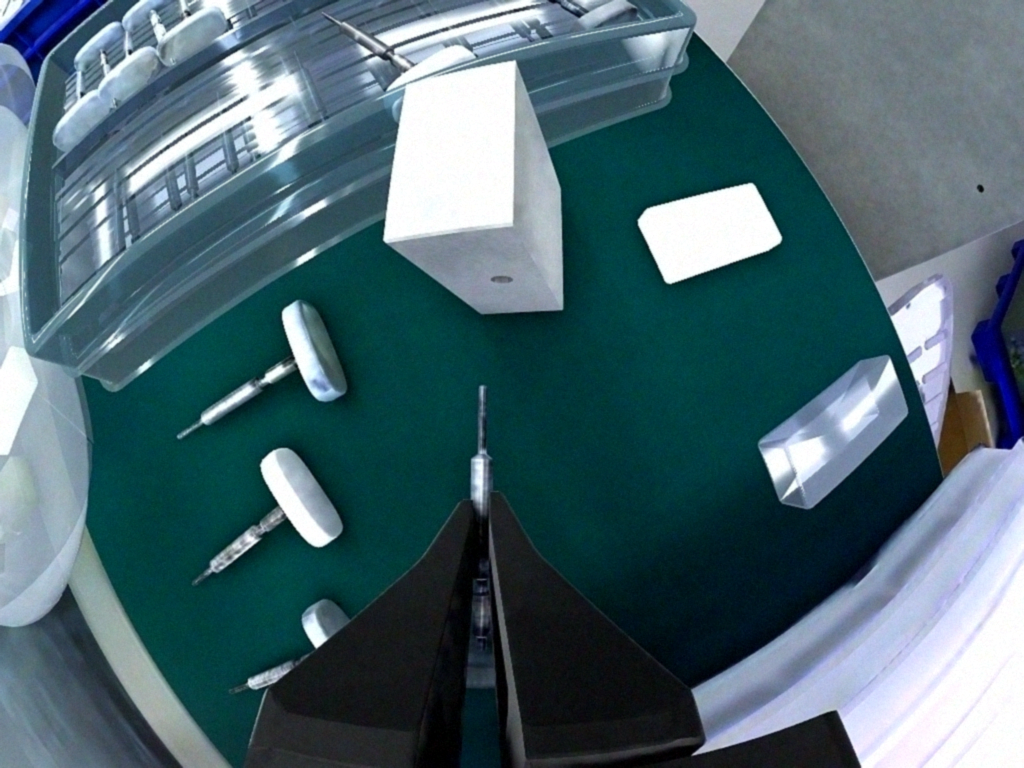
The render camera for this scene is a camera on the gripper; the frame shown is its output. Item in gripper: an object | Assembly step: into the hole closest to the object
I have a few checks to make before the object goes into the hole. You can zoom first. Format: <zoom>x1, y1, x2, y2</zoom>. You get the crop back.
<zoom>320, 230, 650, 560</zoom>
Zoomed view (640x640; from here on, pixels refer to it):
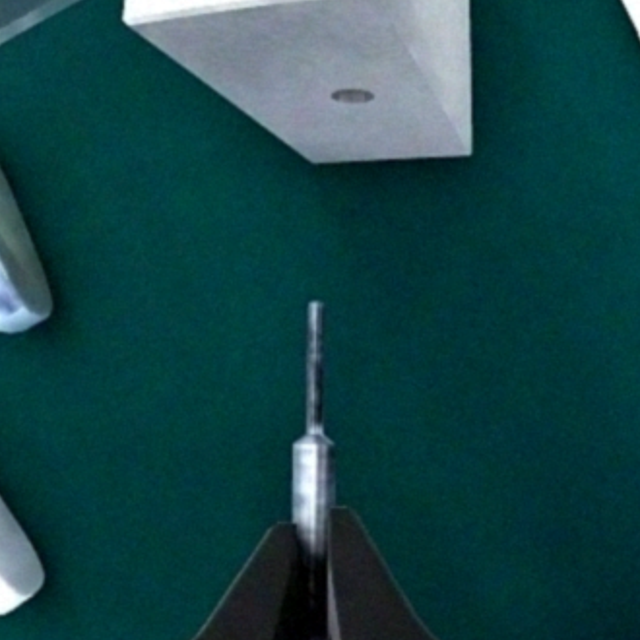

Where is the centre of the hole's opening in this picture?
[352, 96]

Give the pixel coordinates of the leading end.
[316, 301]

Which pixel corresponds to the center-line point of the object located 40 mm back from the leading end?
[313, 596]

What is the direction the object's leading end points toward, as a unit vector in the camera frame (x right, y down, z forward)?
[0.01, -0.99, 0.12]

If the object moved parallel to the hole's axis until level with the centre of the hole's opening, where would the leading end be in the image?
[321, 90]

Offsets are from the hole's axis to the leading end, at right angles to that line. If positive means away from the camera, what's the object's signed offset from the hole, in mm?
-2.1 mm

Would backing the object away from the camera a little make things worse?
No

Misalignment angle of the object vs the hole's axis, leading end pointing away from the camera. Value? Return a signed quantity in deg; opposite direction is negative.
1.2
